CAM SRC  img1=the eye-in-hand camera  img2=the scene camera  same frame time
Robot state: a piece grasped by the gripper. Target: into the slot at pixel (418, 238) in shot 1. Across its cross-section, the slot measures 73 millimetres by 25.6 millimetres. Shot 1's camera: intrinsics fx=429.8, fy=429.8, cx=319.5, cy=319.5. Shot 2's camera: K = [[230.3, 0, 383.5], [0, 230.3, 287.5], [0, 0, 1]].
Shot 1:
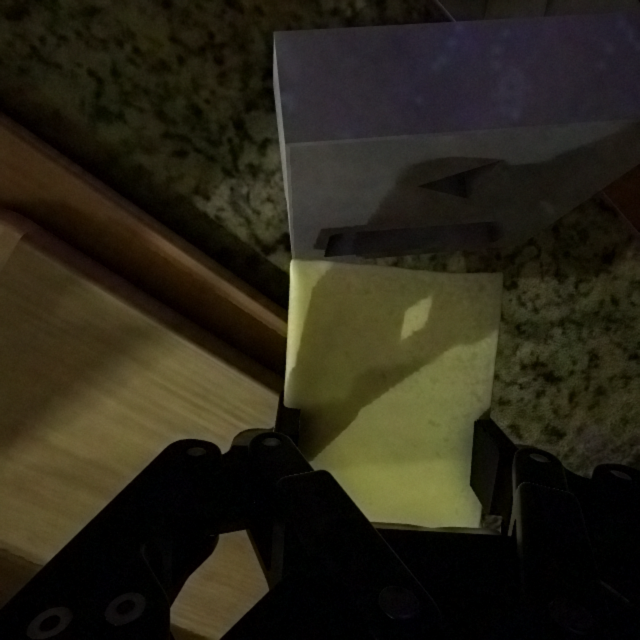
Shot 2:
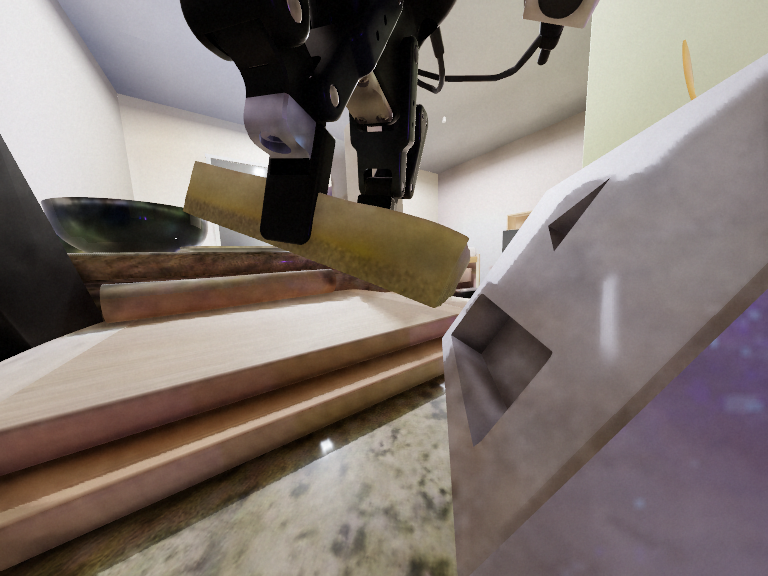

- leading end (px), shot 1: (392, 267)
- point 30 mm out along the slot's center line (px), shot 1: (430, 314)
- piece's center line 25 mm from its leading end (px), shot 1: (387, 338)
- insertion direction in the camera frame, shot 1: [-0.10, -0.98, 0.17]
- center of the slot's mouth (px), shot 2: (478, 338)
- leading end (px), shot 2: (461, 276)
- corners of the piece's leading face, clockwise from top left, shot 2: (472, 229), (471, 257), (456, 297), (440, 314)
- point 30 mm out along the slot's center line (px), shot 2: (403, 290)
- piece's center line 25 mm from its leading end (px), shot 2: (404, 257)
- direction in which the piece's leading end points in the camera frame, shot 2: [0.88, 0.34, -0.32]
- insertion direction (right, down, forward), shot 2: [0.84, 0.54, -0.13]
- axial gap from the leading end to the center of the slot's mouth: 15 mm
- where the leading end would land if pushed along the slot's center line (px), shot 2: (493, 295)
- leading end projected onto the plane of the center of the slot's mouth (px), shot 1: (386, 227)

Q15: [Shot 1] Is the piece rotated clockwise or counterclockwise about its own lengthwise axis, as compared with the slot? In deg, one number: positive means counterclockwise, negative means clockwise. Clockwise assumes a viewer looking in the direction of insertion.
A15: 2

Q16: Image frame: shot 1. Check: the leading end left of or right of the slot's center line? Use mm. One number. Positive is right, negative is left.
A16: -11

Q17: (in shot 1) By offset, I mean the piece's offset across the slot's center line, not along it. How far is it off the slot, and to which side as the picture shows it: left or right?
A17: 11 mm to the left

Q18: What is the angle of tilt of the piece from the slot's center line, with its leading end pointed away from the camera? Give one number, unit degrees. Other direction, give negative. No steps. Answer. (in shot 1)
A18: -10

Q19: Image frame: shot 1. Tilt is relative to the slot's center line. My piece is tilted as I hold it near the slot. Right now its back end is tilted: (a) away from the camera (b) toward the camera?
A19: a

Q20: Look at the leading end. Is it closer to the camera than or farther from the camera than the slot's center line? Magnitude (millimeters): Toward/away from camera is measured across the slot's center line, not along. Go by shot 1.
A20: 18 mm closer

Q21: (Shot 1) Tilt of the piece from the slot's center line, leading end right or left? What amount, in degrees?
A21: 12° right

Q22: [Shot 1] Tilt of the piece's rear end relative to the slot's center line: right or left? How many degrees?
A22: 12° left
